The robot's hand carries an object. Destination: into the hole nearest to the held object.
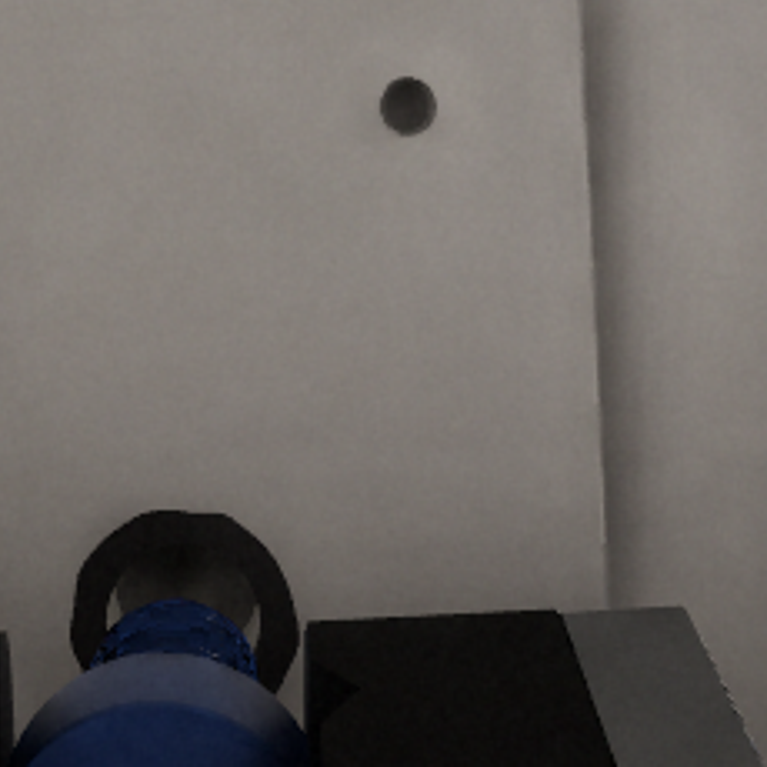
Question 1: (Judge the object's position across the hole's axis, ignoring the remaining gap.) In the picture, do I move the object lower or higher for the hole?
Move it lower in the picture.

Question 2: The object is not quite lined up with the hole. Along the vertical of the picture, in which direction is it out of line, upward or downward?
Upward
